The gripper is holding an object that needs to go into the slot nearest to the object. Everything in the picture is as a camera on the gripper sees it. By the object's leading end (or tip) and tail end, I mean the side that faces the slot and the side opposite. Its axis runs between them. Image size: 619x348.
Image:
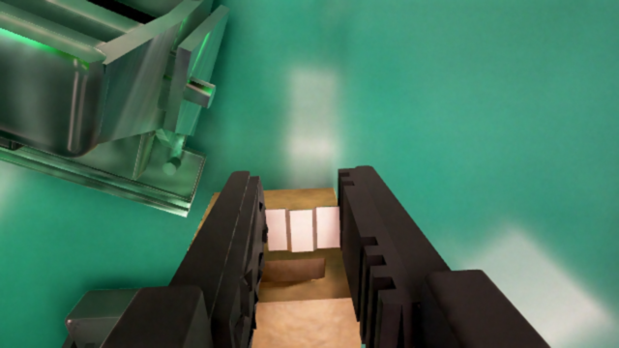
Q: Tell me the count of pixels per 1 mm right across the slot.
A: 4.6

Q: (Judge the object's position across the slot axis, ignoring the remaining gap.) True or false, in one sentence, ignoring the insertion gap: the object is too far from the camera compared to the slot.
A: True, it is too far from the camera.

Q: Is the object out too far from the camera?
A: Yes

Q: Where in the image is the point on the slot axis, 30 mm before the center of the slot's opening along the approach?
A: (264, 142)

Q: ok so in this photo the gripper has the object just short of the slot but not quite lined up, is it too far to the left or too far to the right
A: too far to the right

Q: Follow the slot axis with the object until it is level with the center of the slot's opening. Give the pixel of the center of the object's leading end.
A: (306, 263)

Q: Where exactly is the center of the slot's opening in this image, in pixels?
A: (274, 273)

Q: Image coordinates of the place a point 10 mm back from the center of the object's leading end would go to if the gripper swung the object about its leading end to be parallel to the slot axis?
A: (304, 208)

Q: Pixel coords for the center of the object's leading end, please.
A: (305, 247)

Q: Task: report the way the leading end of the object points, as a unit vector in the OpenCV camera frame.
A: [0.03, 0.92, 0.38]

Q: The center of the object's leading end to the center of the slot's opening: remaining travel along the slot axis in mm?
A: 4.3 mm

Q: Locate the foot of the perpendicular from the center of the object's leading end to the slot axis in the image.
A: (273, 257)
